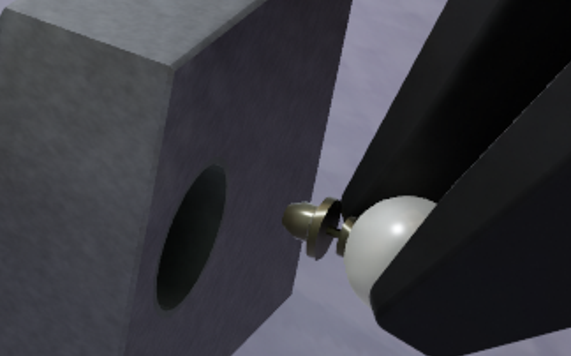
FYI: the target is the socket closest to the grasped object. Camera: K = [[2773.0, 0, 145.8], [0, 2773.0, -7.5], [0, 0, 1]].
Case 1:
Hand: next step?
Shift the grasped object 6 mm down in the image and 8 mm away from the camera. Then push it straight in.
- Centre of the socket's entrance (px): (192, 237)
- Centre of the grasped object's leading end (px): (284, 214)
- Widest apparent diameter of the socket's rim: 156 px
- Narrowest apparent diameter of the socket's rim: 47 px
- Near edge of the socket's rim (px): (169, 229)
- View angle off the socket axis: 73°
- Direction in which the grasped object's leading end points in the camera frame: [-0.89, -0.30, 0.35]

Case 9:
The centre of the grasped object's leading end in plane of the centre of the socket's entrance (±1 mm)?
No
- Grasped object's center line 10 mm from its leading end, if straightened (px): (371, 246)
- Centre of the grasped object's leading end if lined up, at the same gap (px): (284, 272)
